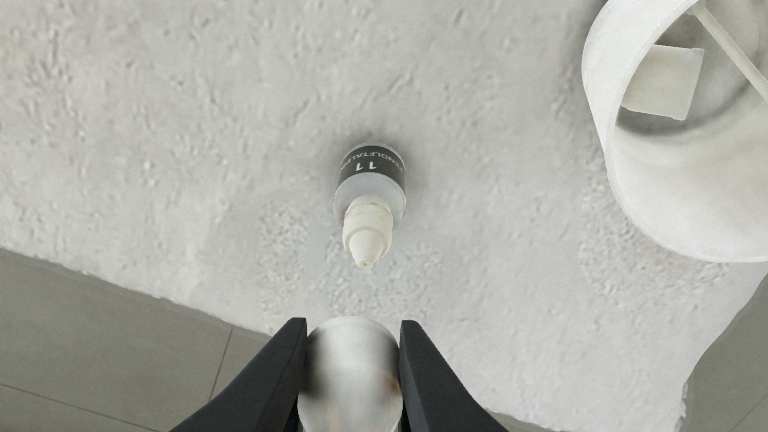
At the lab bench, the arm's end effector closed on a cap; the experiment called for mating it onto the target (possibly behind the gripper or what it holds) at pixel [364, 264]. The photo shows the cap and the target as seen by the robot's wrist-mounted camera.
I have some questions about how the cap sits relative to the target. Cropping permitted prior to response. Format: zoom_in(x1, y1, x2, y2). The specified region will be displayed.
zoom_in(160, 122, 470, 432)
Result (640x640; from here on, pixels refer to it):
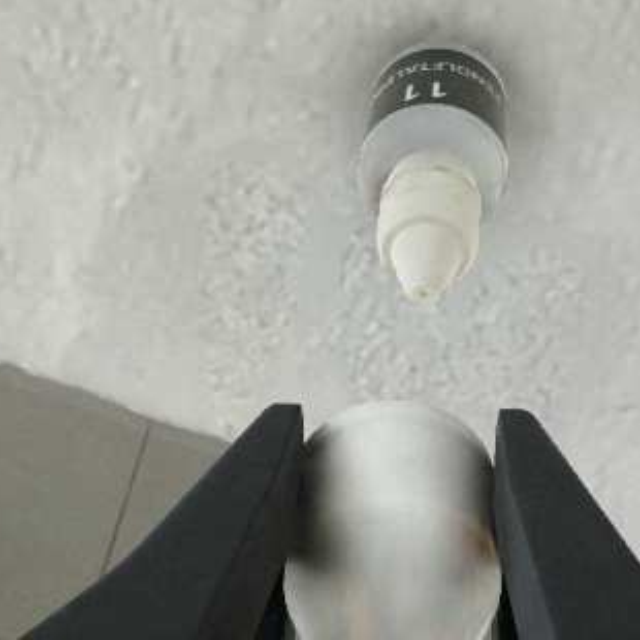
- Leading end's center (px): (393, 482)
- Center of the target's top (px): (422, 294)
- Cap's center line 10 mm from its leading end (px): (393, 553)
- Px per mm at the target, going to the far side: 6.7
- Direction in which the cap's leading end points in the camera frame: [-0.05, -0.40, 0.91]

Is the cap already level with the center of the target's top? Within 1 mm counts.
No
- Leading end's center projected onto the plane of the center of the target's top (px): (423, 278)
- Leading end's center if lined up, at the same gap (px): (392, 501)

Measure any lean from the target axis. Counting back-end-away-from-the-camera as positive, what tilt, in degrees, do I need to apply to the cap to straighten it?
7 degrees

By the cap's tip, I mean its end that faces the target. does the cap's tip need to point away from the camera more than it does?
no

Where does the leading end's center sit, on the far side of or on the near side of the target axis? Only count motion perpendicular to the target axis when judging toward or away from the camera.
Near side
